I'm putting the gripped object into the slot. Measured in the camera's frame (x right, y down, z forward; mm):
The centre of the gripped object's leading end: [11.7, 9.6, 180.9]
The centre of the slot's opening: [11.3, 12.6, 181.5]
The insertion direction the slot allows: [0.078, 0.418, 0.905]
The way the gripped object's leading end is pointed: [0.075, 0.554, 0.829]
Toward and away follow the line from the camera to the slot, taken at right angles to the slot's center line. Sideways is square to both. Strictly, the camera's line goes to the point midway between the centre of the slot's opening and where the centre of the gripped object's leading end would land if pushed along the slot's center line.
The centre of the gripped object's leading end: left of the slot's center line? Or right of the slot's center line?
right
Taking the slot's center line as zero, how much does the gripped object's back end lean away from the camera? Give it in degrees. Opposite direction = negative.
8.9
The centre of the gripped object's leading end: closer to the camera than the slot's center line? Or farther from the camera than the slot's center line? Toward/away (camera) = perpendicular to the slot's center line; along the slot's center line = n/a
farther
